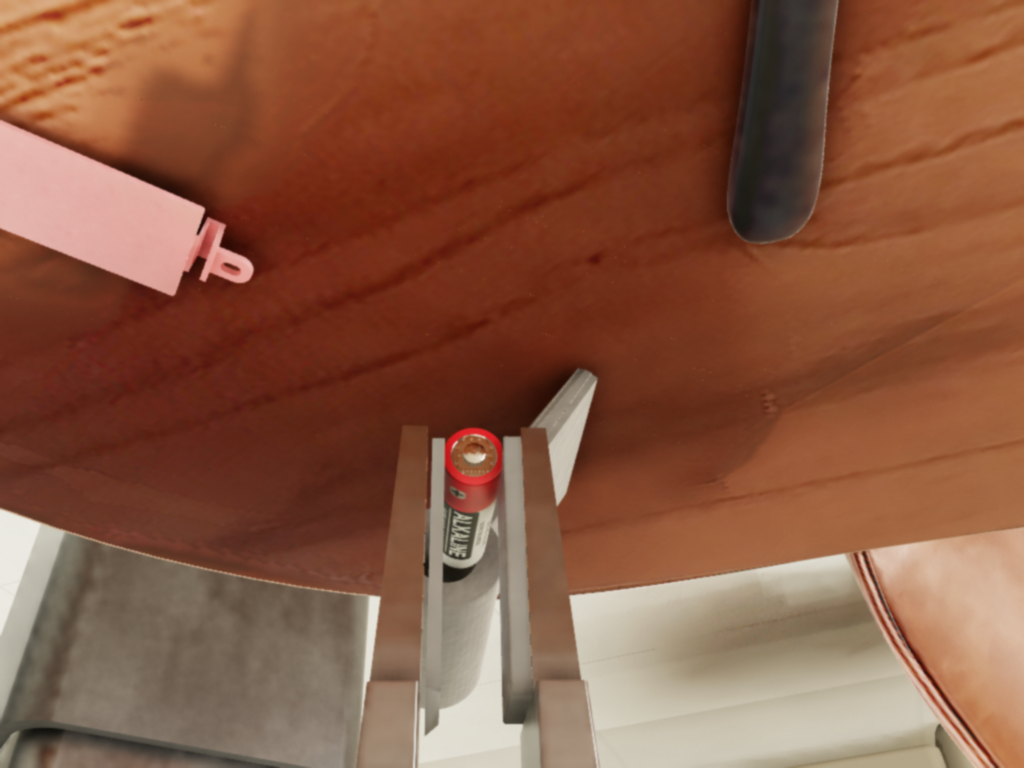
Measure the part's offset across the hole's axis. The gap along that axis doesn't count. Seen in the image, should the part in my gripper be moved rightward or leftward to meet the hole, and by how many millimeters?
Leftward, 2.6 mm

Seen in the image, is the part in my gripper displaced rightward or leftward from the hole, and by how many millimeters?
Rightward, 2.6 mm

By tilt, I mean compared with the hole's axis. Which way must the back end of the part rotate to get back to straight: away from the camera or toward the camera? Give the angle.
Away from the camera, 12.6°

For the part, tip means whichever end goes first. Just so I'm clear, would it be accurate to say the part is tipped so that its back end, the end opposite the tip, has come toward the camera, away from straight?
Yes
